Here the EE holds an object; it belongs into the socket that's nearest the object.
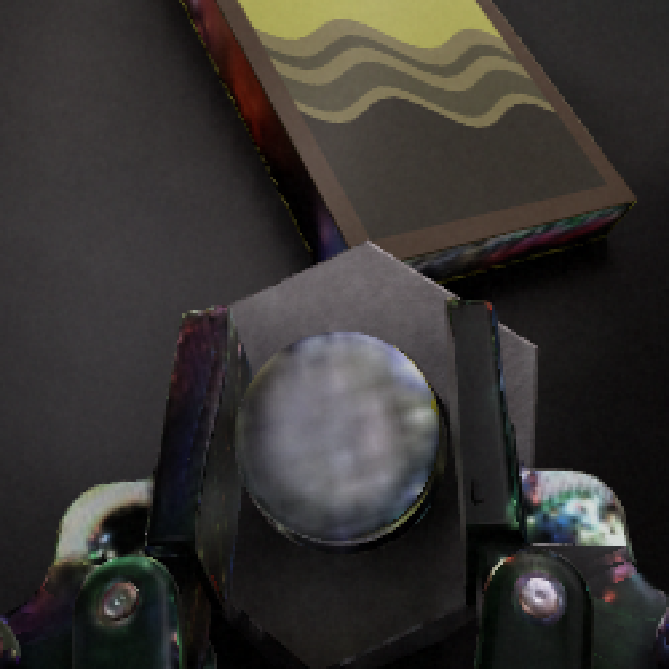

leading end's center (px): (346, 448)
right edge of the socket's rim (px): (450, 436)
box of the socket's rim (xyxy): [240, 335, 449, 552]
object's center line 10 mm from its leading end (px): (340, 439)
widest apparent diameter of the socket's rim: 219 px
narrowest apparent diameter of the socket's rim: 207 px
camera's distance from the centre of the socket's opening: 15.4 cm
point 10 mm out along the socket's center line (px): (331, 428)
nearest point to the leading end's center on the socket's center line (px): (339, 436)
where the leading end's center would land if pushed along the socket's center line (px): (349, 451)
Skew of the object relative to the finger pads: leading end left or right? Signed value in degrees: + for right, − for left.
0
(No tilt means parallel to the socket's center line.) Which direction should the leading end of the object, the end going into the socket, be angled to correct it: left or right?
right
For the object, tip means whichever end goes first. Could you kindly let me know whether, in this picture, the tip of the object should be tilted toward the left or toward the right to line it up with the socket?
The tip should be tilted toward the right.
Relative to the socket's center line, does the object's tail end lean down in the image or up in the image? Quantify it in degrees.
2° down
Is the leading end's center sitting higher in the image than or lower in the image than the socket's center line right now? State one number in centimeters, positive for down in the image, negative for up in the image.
0.19
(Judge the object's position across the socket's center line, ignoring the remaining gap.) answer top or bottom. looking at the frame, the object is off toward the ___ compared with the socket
bottom
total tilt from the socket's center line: 5°
